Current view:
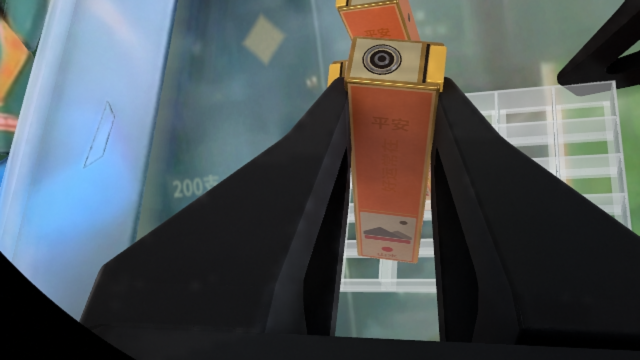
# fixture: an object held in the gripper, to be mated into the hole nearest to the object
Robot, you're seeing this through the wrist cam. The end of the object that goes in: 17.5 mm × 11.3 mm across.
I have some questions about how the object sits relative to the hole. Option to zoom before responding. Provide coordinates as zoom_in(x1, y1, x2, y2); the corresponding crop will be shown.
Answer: zoom_in(260, 70, 520, 330)
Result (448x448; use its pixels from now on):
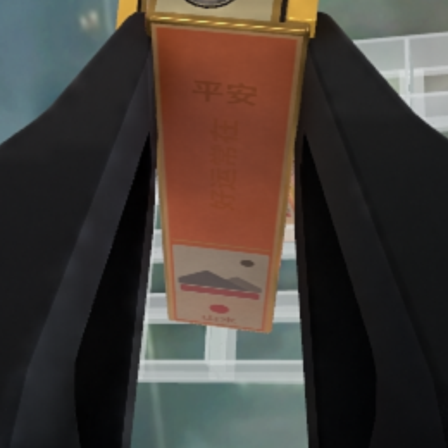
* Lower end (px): (222, 298)
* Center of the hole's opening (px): (257, 326)
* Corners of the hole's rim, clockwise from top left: (212, 295), (305, 293), (304, 359), (208, 359)
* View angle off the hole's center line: 21 degrees
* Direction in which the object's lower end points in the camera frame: [0.08, 0.50, 0.86]
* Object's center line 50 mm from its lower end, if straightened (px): (139, 172)
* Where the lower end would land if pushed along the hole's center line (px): (255, 347)
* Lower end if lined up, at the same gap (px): (224, 275)
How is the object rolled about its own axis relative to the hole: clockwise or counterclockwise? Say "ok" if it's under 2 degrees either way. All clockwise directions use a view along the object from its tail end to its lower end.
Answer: Clockwise
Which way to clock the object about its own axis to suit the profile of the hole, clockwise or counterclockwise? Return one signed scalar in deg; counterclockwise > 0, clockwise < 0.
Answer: 4
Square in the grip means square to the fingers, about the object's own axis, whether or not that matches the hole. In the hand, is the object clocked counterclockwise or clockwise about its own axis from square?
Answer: Clockwise
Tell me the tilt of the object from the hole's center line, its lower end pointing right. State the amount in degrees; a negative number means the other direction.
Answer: -14
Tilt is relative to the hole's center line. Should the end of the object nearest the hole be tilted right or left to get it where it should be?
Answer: right
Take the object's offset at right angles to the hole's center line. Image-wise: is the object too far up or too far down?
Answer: Too far down
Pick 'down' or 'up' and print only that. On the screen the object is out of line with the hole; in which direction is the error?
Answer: down
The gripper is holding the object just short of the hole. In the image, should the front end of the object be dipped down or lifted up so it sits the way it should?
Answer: up
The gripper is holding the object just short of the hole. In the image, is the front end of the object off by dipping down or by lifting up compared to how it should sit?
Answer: down
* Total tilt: 14 degrees
